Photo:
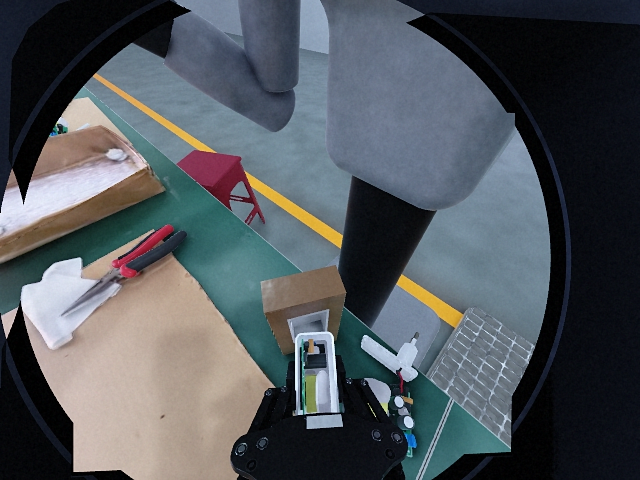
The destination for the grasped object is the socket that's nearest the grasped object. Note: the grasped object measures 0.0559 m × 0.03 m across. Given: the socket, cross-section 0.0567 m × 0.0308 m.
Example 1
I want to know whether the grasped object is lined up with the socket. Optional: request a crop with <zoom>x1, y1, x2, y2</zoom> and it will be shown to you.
<zoom>250, 260, 430, 440</zoom>
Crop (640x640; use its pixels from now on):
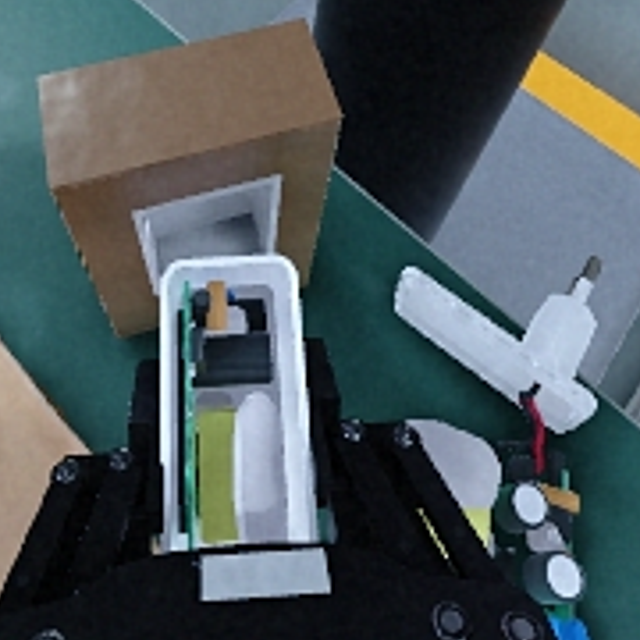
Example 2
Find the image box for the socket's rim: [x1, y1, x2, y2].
[142, 182, 272, 291]
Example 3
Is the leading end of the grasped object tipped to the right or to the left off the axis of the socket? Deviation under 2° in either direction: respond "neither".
Right
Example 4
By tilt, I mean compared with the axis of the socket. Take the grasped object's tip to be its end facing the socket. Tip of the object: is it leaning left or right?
Right.
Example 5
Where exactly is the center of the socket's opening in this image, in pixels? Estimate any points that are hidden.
(212, 241)
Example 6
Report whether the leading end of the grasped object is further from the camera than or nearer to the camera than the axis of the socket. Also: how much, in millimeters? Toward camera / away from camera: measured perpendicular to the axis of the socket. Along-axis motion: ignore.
Unclear from this view: somewhere between 10.0 mm nearer and 2.0 mm further. A closer look or another angle would help.
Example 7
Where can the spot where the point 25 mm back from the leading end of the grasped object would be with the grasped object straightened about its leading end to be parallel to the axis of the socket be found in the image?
(253, 378)
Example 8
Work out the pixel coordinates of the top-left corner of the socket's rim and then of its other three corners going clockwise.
(142, 215), (272, 182), (266, 262), (161, 291)
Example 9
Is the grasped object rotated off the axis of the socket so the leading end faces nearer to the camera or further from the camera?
Nearer
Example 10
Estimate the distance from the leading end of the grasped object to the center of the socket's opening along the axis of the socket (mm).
7.8
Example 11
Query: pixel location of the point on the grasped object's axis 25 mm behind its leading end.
(231, 384)
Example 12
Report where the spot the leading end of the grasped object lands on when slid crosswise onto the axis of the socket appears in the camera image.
(219, 272)
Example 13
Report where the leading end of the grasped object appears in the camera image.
(227, 269)
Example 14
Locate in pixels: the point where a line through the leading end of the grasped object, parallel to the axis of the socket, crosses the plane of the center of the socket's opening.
(219, 239)
